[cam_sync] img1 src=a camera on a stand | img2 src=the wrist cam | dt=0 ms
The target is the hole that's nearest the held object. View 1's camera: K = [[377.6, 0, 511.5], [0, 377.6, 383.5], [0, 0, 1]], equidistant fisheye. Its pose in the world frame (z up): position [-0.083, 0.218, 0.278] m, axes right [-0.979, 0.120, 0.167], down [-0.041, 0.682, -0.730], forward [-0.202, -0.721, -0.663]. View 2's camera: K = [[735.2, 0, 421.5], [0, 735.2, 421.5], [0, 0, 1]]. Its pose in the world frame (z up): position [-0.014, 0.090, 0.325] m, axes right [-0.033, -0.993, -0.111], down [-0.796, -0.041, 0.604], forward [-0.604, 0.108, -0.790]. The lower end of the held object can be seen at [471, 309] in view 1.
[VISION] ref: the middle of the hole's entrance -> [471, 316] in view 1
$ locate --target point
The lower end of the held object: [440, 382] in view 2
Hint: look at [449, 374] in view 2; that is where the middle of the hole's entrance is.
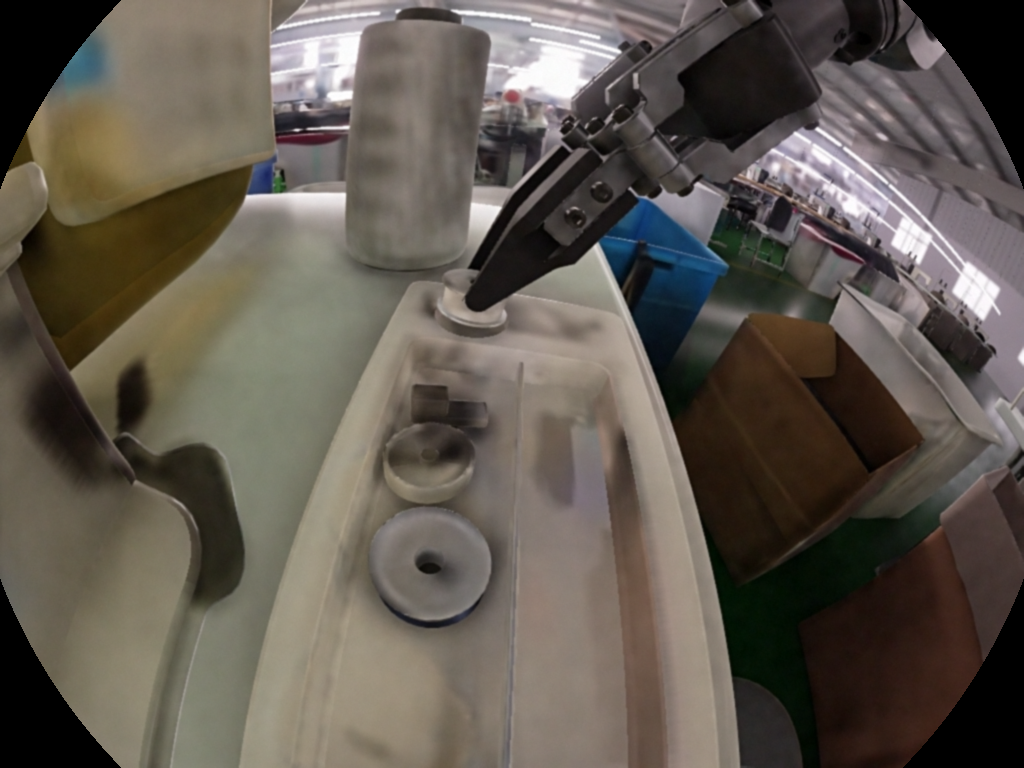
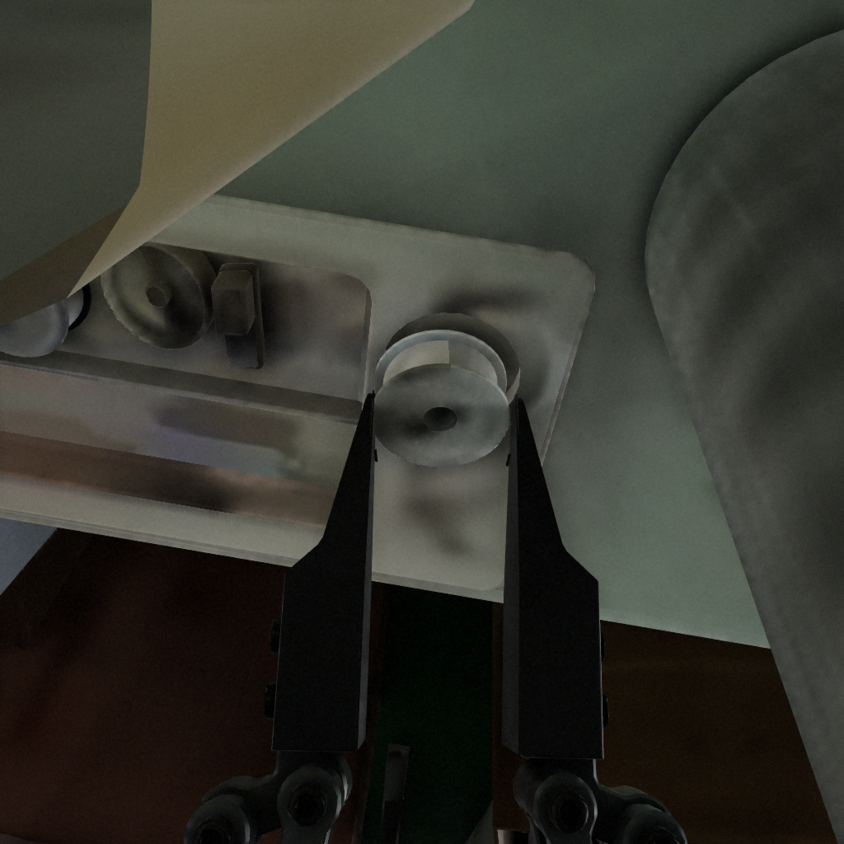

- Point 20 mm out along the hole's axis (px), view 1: [478, 267]
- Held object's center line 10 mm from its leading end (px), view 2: [440, 417]
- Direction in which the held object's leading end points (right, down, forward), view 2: [0.02, -0.69, 0.72]
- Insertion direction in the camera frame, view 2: [0.11, -0.60, 0.79]
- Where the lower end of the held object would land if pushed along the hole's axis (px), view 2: [441, 371]
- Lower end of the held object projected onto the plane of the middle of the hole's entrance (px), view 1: [470, 318]
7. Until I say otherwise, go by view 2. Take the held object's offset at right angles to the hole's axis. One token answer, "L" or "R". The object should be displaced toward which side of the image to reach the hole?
R
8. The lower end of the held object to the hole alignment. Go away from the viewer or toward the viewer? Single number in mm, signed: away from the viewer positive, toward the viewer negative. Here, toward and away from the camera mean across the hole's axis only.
0.3
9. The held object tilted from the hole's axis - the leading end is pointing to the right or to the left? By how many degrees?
Left, 6.0 degrees
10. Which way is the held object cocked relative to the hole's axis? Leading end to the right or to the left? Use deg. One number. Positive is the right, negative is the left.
-6.0
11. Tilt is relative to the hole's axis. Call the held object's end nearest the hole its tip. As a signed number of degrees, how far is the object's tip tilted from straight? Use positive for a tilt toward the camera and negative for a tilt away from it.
+5.9°
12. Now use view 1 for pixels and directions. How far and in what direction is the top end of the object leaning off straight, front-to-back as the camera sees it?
5.8° away from the camera
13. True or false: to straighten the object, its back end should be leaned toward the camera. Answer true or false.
true
